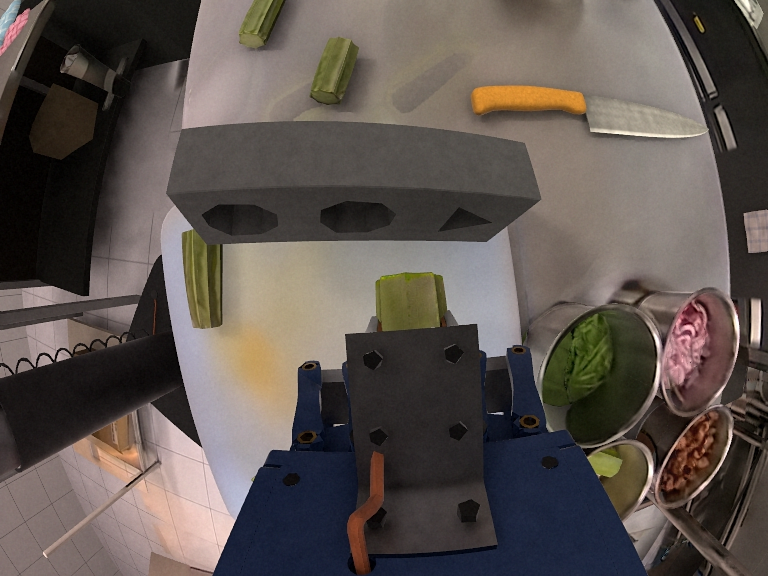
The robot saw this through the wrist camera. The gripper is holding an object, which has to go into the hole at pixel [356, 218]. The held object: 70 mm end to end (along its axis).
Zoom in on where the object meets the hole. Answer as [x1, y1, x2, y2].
[230, 110, 530, 410]
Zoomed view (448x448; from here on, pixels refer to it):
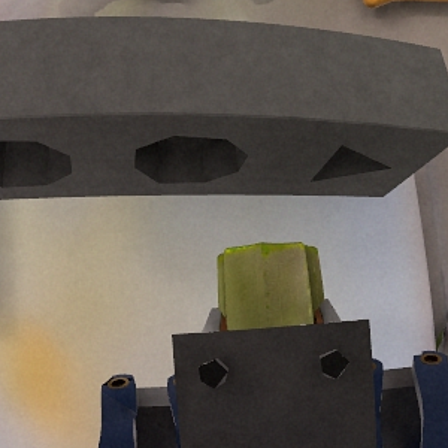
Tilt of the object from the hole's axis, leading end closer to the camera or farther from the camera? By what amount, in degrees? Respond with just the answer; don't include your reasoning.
closer, 5°
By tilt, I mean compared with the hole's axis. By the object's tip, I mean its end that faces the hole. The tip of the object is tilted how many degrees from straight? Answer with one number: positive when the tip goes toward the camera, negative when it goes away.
+5°
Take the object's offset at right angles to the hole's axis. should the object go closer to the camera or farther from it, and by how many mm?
closer to the camera, 6.2 mm
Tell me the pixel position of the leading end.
[264, 250]
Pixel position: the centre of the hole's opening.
[188, 162]
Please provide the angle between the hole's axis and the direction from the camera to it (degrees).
65°
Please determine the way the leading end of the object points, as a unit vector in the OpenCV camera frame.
[-0.07, -0.99, 0.13]
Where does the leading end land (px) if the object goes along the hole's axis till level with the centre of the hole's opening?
[256, 163]
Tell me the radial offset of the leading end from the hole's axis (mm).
27.3 mm
